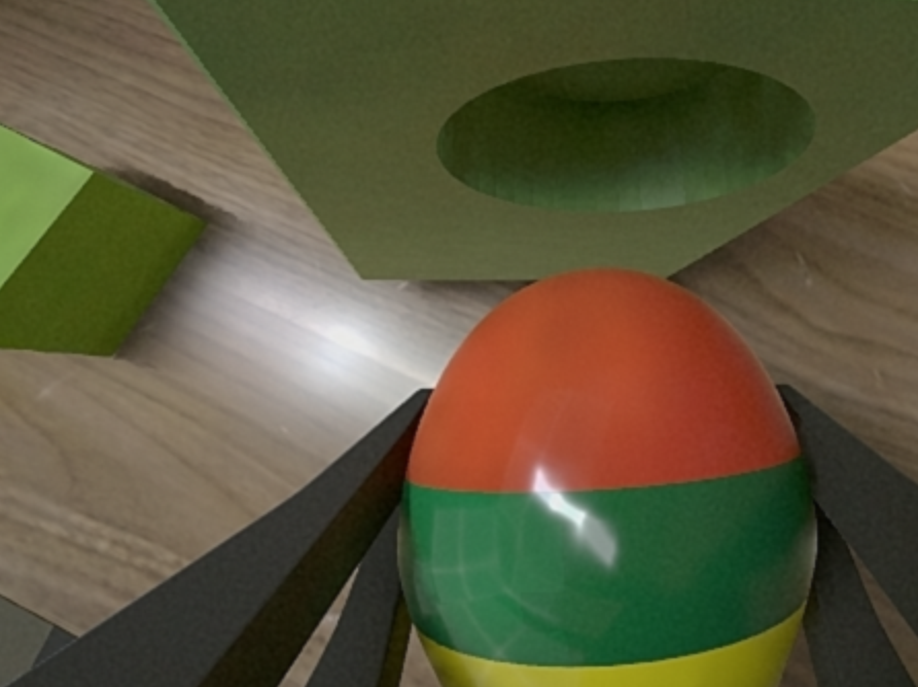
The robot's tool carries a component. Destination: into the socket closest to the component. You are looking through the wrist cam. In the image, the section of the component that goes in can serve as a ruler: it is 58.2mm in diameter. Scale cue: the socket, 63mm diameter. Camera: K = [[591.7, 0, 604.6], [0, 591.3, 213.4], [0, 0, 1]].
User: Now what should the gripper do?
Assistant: Move the component 6 mm to the right and 4 mm toward the viewer. Then slide it straight in.

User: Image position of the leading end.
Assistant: (596, 271)

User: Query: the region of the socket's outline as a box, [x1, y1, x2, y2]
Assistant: [436, 58, 814, 211]

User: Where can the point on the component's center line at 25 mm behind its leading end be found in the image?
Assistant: (603, 427)

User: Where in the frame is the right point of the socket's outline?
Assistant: (807, 148)

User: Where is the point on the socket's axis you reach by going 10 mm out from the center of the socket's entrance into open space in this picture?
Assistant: (628, 212)

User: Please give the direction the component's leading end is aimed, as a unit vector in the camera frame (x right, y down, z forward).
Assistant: [-0.05, -0.96, 0.28]

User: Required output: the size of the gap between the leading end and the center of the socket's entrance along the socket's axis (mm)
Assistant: 19 mm

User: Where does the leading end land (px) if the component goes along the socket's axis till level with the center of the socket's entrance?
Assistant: (591, 167)

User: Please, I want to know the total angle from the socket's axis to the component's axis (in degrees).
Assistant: 1°
